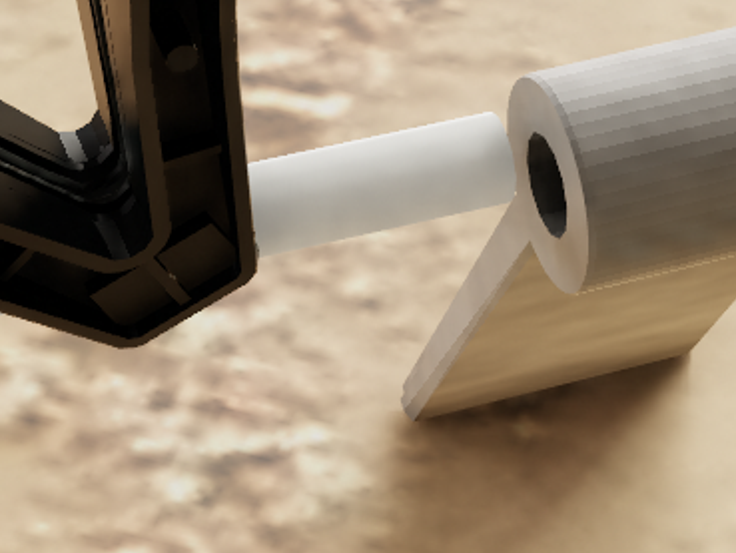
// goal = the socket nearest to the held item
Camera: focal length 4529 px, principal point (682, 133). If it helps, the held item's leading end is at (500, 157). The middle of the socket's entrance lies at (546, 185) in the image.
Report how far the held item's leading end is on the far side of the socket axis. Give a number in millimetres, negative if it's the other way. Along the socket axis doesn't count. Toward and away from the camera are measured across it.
2
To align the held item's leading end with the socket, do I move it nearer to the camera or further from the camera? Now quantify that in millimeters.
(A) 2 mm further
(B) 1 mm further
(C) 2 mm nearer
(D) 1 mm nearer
C
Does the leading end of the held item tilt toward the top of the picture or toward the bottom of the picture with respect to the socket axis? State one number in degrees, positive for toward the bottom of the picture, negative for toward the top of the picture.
1
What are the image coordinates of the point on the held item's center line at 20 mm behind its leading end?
(278, 205)
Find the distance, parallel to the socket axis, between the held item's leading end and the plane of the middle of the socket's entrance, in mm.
3 mm
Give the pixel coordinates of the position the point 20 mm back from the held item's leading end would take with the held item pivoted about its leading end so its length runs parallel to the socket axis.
(279, 207)
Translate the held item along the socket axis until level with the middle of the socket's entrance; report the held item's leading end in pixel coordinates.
(529, 150)
